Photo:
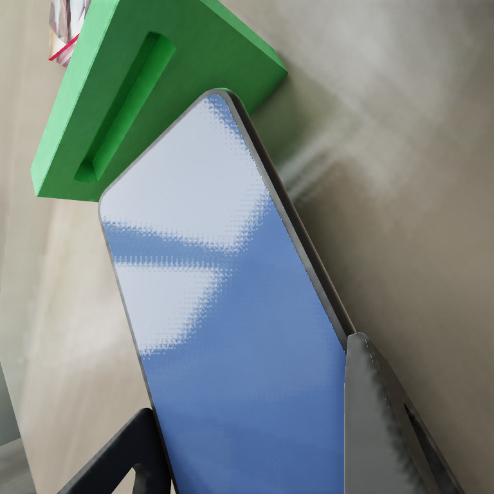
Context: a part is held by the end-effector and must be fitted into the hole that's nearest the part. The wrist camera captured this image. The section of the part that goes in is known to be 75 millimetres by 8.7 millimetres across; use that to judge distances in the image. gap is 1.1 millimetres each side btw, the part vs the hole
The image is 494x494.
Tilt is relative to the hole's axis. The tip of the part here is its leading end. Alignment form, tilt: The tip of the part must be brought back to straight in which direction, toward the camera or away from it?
The tip must be brought back 2° away from the camera.
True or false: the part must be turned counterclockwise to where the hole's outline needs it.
True
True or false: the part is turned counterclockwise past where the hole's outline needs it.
False
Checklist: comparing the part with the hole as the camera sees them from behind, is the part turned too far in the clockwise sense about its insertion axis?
Yes
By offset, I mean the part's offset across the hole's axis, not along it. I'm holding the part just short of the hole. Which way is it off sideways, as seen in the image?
Right.
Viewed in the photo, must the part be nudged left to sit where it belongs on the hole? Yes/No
Yes
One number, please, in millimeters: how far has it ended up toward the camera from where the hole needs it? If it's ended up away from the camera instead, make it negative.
+3.5 mm
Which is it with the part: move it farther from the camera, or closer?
Move it farther from the camera, 3.5 mm.
